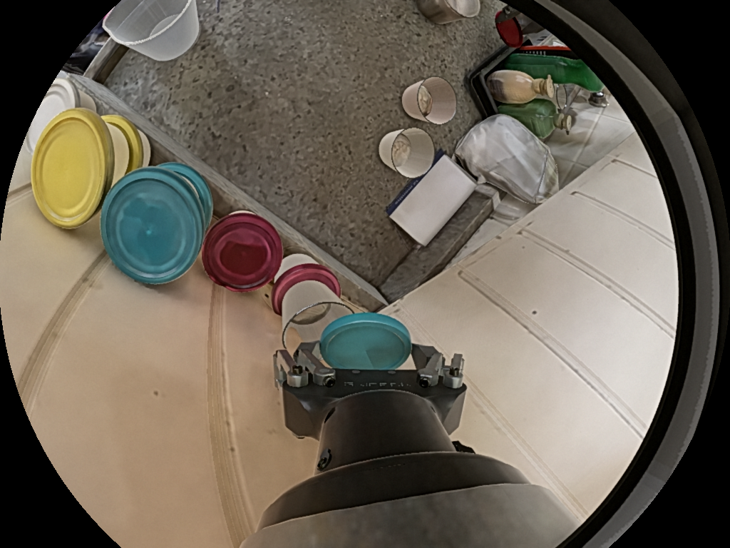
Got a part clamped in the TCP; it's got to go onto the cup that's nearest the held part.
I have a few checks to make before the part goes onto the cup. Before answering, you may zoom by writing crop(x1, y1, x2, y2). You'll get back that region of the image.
crop(230, 210, 430, 410)
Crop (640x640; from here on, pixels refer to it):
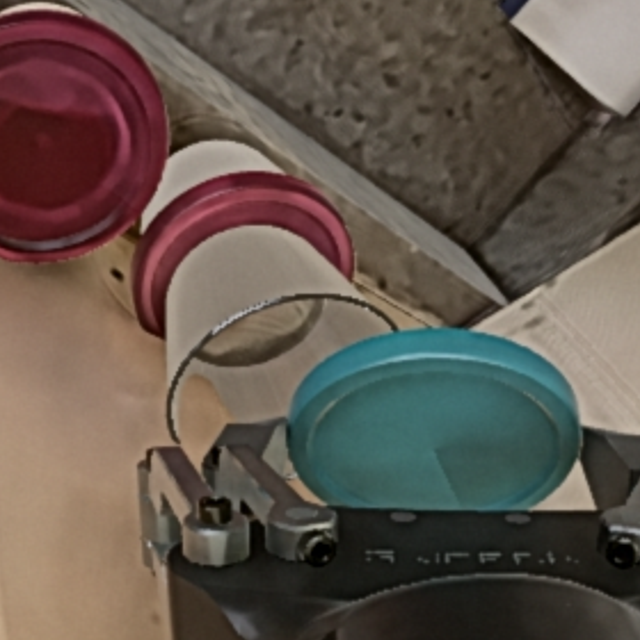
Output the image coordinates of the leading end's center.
[433, 432]
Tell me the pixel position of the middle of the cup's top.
[292, 398]
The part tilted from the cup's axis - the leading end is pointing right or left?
Right
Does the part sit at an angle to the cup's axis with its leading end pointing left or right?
Right
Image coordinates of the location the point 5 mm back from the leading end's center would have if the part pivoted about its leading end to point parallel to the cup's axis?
[441, 444]
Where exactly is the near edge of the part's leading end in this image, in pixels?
[393, 331]
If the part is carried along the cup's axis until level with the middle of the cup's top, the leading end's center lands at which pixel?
[388, 359]
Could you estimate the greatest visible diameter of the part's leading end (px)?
293 px
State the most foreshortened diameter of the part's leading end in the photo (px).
183 px
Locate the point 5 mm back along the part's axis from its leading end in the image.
[434, 446]
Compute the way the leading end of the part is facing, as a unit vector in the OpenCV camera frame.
[-0.02, -0.57, 0.82]
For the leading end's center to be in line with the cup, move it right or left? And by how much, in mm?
Left, 31.1 mm
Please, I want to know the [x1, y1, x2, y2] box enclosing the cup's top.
[166, 294, 410, 484]
